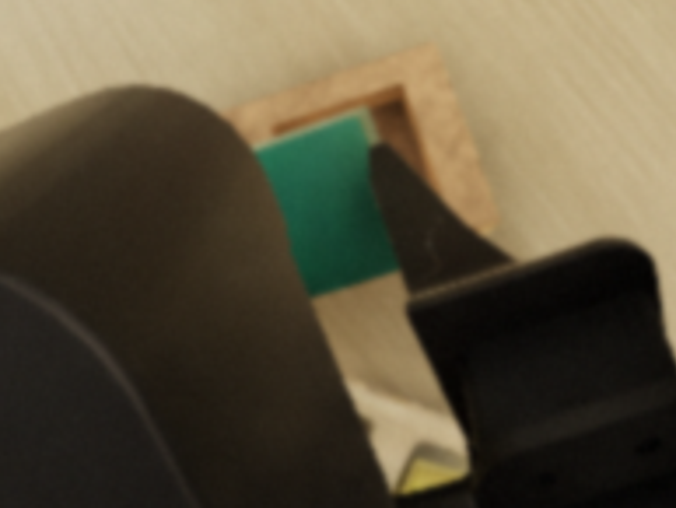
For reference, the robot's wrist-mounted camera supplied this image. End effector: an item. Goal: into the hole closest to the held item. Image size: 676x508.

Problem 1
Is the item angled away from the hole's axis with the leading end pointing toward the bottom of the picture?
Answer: no
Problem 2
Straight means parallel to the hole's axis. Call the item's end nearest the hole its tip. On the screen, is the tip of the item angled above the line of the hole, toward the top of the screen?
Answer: Yes
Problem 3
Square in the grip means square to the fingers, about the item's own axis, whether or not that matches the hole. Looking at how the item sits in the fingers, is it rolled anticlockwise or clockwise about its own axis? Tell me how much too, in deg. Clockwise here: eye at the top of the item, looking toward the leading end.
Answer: 0°
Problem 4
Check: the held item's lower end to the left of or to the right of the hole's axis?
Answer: left
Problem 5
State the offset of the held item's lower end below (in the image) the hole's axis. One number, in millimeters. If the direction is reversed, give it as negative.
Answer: 9.6
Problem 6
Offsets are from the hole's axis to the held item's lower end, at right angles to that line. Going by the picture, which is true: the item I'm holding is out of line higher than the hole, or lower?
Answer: lower
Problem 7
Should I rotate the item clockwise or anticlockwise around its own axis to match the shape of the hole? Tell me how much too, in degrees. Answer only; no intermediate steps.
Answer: 0°
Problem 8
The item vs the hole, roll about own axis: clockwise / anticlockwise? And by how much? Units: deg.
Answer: 0°
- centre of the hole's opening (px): (357, 167)
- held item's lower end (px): (321, 195)
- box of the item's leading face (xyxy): [228, 104, 415, 282]
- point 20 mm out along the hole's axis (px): (353, 152)
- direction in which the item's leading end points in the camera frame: [0.18, -0.08, 0.98]
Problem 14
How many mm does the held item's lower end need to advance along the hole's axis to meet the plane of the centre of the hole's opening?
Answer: Can't tell exactly from nearly end-on: roughly 3 to 25 mm. A side view would help.
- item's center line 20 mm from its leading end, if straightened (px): (313, 181)
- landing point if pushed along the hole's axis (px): (327, 207)
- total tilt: 20°
